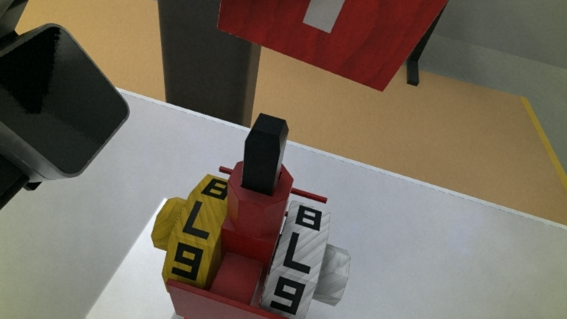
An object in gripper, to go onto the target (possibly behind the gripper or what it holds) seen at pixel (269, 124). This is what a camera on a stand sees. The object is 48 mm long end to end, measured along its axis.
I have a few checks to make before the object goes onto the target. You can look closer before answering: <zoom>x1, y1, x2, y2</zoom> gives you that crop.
<zoom>160, 0, 450, 290</zoom>
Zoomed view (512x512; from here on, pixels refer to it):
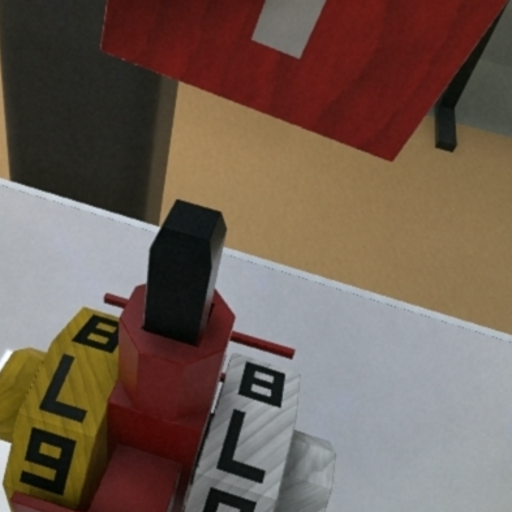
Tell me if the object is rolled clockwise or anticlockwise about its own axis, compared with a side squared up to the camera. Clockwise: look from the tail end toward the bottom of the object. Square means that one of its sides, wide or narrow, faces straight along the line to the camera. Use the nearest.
Anticlockwise
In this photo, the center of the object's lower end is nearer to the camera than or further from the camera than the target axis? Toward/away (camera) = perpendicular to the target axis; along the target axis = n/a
Nearer
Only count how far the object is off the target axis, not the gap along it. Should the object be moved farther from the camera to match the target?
Yes
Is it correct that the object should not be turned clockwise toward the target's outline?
No
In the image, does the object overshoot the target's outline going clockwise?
No.
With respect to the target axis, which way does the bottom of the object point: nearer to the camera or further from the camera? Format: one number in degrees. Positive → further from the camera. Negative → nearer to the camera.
4
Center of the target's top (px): (192, 218)
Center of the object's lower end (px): (260, 72)
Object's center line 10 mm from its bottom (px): (288, 2)
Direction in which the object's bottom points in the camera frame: [-0.29, 0.59, 0.76]
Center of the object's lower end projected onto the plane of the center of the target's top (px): (225, 234)
